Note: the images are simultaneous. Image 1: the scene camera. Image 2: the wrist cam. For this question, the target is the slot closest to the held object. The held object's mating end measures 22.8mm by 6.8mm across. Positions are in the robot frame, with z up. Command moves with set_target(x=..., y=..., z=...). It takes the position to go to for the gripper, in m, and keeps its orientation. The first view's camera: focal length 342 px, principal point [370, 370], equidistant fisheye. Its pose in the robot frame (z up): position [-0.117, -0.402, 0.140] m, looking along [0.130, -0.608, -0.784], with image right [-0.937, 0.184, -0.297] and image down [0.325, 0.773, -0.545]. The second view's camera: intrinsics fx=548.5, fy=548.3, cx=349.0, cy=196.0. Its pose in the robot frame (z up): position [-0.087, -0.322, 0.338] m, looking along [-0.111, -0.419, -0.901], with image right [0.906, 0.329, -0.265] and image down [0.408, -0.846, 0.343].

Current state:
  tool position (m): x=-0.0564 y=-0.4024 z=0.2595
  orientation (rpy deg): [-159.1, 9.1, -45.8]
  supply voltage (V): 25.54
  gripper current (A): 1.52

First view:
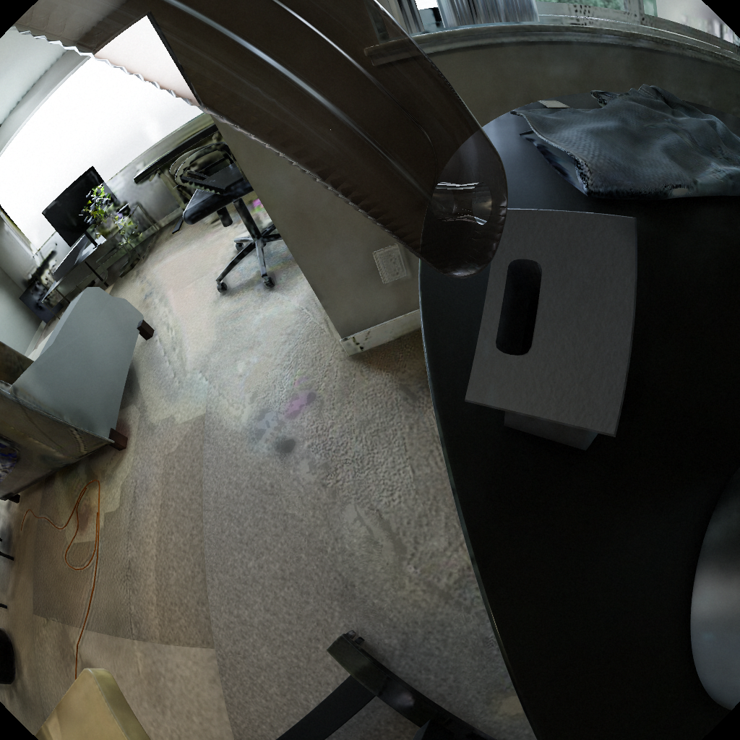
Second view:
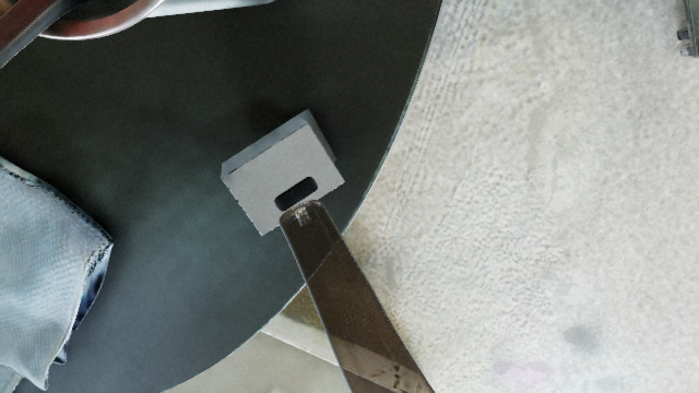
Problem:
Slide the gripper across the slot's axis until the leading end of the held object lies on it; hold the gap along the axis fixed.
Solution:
set_target(x=-0.0546, y=-0.4005, z=0.2581)

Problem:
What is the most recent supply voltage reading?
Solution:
25.54 V
